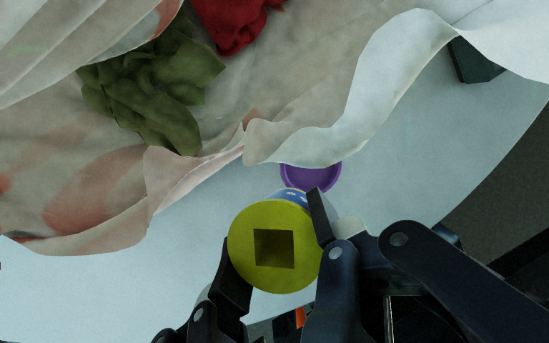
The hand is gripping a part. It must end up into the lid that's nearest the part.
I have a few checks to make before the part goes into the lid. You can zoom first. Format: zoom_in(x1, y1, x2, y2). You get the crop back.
zoom_in(190, 120, 400, 330)
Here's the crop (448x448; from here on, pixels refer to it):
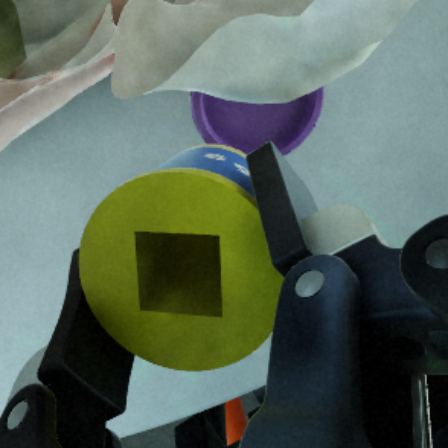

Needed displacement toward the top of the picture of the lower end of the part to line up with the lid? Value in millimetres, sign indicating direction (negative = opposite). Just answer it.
25.2

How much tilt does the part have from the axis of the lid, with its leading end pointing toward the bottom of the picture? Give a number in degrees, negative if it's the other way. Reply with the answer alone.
3
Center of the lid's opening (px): (258, 99)
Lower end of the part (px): (214, 201)
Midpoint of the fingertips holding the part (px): (190, 217)
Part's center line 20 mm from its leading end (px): (203, 228)
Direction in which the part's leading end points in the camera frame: [0.21, -0.19, 0.96]
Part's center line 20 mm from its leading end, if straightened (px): (225, 232)
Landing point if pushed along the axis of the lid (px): (200, 165)
